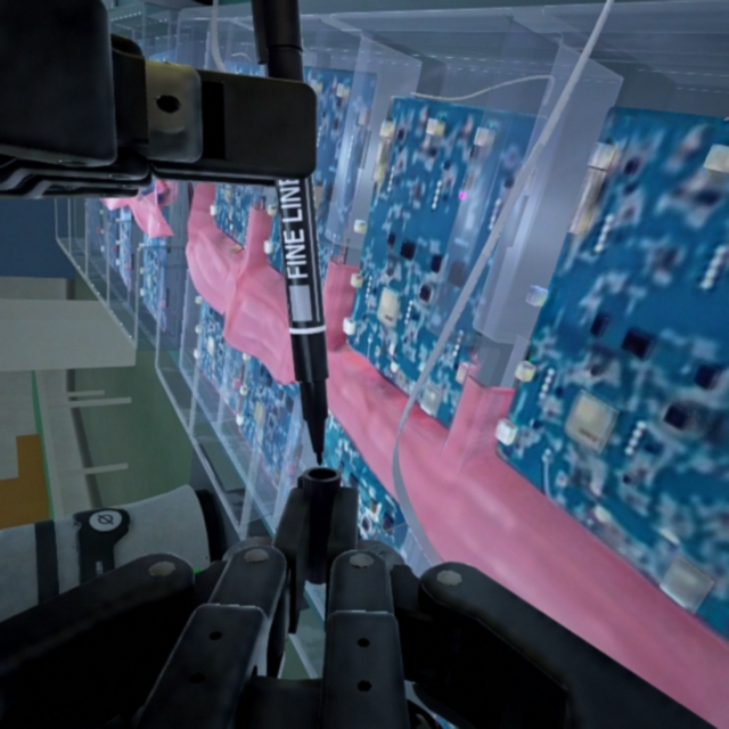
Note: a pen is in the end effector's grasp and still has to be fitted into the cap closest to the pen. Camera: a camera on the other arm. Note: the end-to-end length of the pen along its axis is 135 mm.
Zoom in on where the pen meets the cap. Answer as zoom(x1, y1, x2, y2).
zoom(250, 380, 380, 510)
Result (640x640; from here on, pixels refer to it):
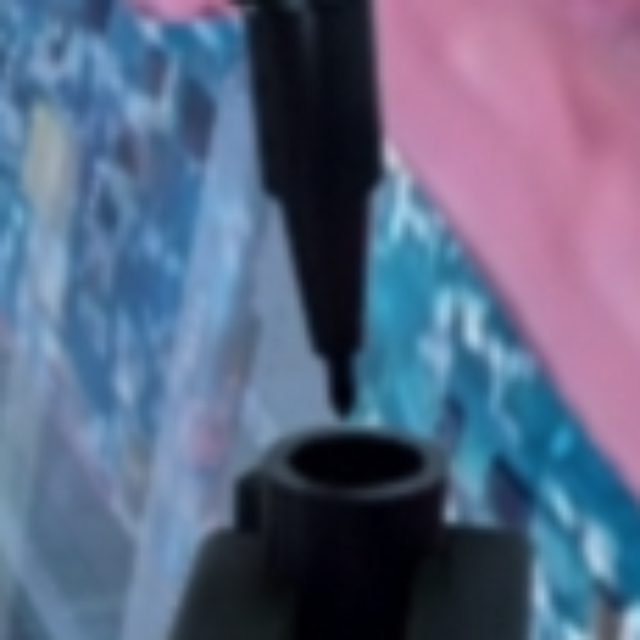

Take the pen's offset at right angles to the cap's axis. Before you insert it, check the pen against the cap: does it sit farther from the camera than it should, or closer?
Farther

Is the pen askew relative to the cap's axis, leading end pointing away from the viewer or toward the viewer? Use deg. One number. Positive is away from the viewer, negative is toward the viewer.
1.4

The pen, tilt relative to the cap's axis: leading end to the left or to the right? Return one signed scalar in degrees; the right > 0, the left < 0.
6.2

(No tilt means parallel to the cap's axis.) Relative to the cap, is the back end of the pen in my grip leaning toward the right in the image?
No

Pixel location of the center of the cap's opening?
[356, 461]

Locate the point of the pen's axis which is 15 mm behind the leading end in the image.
[323, 178]

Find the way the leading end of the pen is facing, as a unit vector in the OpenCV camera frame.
[0.06, 0.97, 0.24]

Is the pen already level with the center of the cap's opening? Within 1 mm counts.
yes

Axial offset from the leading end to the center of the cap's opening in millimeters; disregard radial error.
0.8 mm

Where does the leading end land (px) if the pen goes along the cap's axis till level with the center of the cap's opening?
[344, 431]
